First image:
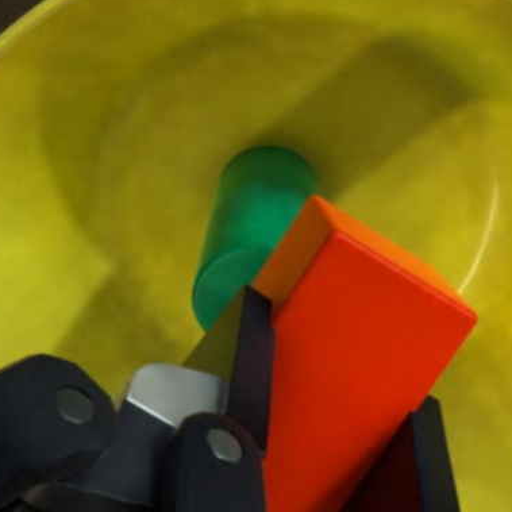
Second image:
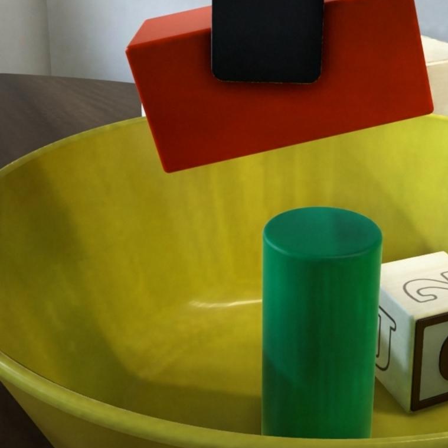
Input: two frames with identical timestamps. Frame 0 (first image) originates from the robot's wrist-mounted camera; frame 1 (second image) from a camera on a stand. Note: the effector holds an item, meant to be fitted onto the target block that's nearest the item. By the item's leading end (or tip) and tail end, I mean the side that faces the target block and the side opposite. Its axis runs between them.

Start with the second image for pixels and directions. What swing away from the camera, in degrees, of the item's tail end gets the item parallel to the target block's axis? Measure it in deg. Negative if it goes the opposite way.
2
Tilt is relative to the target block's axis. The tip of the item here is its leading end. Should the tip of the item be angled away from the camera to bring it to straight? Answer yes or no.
no
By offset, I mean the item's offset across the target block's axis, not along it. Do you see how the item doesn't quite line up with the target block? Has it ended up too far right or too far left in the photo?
It's ended up too far left.
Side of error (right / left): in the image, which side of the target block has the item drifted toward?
Left
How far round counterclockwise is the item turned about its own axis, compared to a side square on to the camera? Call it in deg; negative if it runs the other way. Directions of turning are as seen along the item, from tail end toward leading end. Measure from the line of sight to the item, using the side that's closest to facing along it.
-2
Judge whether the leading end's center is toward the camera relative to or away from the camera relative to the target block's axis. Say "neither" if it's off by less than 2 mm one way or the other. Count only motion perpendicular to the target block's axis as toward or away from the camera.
Away
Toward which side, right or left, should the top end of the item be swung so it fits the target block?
right
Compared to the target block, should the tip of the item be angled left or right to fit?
Left.
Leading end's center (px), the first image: [288, 358]
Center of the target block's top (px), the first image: [256, 303]
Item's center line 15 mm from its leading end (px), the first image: [297, 391]
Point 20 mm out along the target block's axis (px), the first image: [250, 356]
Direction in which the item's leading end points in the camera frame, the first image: [-0.12, -0.21, 0.97]
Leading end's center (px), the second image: [299, 125]
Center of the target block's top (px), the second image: [323, 229]
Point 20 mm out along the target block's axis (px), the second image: [327, 150]
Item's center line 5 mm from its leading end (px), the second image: [294, 105]
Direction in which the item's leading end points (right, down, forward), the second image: [0.19, 0.92, 0.34]
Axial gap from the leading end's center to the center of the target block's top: 24 mm
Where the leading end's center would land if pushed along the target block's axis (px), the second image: [295, 220]
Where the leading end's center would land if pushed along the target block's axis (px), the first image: [291, 293]
